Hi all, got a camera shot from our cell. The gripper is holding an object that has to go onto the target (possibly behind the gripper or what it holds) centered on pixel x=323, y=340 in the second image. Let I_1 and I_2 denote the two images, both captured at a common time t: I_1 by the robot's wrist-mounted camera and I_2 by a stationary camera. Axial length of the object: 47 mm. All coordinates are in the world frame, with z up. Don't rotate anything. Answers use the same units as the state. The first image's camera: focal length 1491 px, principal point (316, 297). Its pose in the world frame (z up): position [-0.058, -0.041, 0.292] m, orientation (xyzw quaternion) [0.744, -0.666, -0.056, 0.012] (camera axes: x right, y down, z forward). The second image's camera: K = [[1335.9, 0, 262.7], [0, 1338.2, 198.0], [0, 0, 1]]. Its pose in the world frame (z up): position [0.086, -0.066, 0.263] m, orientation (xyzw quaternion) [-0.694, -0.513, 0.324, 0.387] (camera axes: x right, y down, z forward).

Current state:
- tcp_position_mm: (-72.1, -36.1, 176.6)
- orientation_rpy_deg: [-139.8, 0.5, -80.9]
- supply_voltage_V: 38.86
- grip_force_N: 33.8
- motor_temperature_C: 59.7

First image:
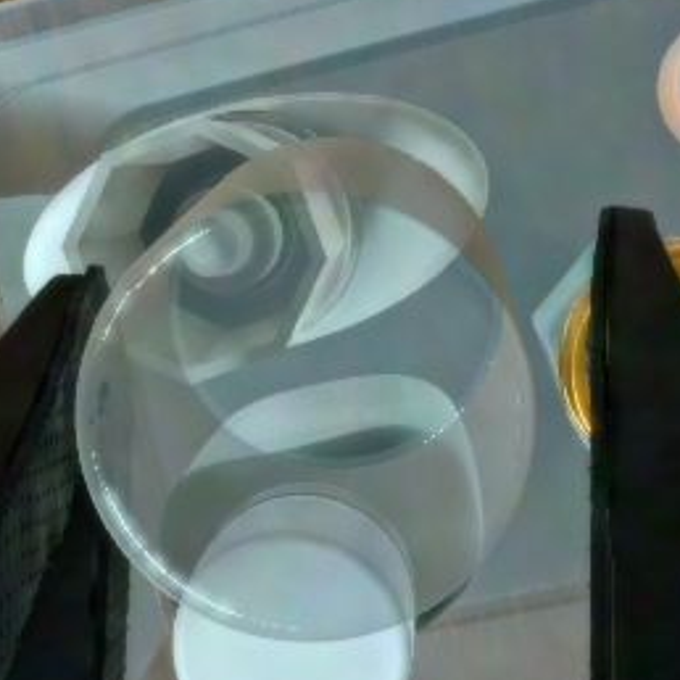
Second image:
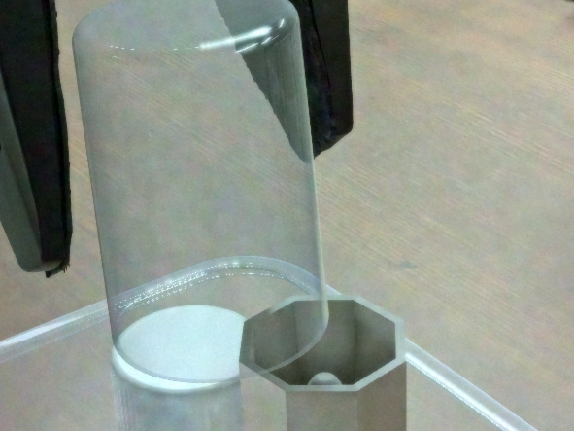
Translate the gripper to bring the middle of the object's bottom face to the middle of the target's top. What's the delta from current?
(3.1, 14.5, -4.6)
